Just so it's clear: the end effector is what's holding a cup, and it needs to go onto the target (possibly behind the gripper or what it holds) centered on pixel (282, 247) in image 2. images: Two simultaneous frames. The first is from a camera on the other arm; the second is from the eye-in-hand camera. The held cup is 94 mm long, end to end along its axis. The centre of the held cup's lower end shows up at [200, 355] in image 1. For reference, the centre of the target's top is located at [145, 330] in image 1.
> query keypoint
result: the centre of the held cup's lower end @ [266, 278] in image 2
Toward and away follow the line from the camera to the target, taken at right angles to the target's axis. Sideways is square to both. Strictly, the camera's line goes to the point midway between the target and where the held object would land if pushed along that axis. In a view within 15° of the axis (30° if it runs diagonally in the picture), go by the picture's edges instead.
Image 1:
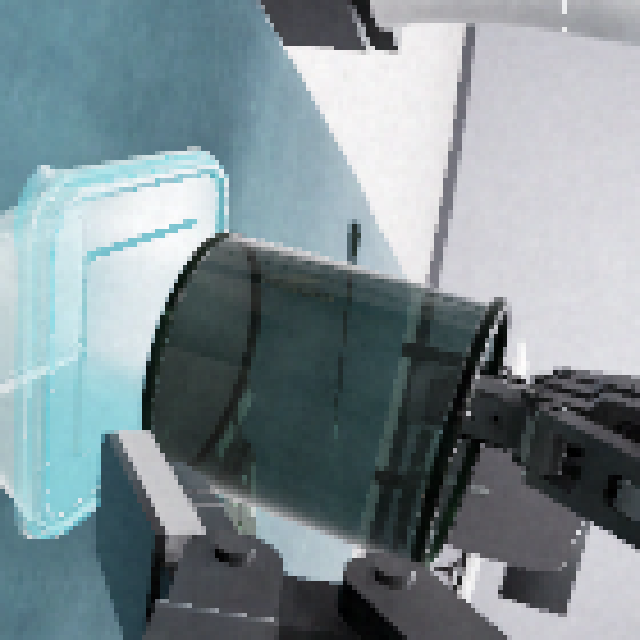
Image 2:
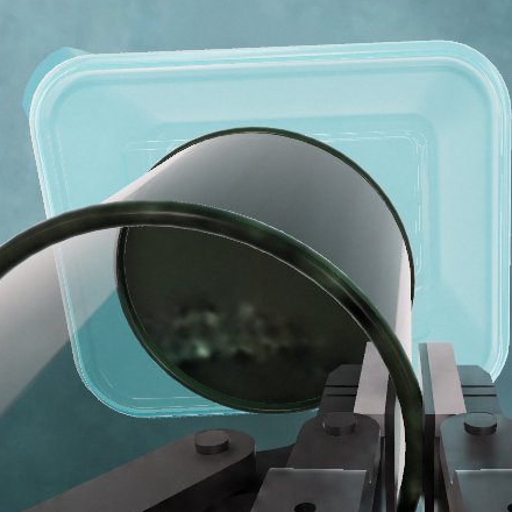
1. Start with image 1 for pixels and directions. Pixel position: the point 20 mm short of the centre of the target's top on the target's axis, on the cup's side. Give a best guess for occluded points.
[199, 341]
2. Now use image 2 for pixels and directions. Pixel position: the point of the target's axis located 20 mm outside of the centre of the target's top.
[273, 263]
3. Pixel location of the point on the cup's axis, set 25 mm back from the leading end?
[249, 310]
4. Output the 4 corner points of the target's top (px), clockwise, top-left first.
[118, 144], [425, 131], [431, 341], [151, 353]
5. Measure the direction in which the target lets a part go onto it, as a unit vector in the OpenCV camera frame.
[-0.02, -0.34, 0.94]
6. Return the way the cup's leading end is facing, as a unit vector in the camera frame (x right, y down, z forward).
[0.02, -0.40, 0.92]
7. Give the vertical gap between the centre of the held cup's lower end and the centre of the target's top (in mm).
21.8
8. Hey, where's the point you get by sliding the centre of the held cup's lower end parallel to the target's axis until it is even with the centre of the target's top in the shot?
[275, 260]
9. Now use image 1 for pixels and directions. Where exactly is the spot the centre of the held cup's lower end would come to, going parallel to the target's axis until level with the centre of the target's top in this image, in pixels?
[141, 342]
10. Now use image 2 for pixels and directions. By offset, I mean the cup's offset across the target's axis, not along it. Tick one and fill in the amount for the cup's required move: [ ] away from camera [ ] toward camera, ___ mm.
Toward camera, 4.5 mm
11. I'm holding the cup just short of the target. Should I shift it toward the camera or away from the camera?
I should shift it toward the camera.
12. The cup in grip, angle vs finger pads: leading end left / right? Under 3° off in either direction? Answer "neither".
neither
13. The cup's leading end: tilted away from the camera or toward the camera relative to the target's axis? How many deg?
4.5° toward
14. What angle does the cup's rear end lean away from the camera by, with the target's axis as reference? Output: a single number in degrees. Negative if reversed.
4.5
